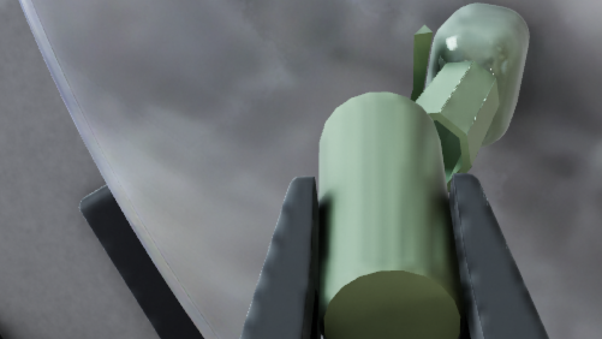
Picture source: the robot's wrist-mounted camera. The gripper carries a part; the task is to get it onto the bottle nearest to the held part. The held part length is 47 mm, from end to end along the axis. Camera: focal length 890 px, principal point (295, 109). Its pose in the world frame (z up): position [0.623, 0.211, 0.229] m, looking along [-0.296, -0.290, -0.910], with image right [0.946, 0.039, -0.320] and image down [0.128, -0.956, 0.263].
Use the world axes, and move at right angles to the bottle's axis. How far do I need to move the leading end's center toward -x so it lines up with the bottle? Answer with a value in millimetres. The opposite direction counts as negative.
-7.2

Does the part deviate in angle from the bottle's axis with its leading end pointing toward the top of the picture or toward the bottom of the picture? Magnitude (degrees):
up, 10.5°

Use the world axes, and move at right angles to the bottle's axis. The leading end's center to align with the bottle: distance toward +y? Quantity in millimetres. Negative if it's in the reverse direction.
-3.1

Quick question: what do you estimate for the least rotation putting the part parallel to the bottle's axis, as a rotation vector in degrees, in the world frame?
[-10, -16, 0]

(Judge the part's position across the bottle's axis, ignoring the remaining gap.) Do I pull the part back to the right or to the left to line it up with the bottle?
right

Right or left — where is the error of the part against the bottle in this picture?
Left

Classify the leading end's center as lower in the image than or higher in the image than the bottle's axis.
higher

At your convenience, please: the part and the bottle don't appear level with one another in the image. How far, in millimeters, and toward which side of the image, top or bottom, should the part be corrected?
Toward the bottom, 3.4 mm

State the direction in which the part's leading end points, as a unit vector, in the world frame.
[-0.27, 0.17, -0.95]

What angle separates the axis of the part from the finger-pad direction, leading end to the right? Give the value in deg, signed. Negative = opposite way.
-0.2
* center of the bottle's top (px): (427, 154)
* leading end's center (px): (379, 144)
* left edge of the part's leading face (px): (319, 146)
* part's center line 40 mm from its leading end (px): (389, 290)
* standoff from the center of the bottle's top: 7.5 mm
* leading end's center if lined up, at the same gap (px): (419, 167)
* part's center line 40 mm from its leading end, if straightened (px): (308, 235)
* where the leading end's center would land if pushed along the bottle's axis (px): (389, 132)
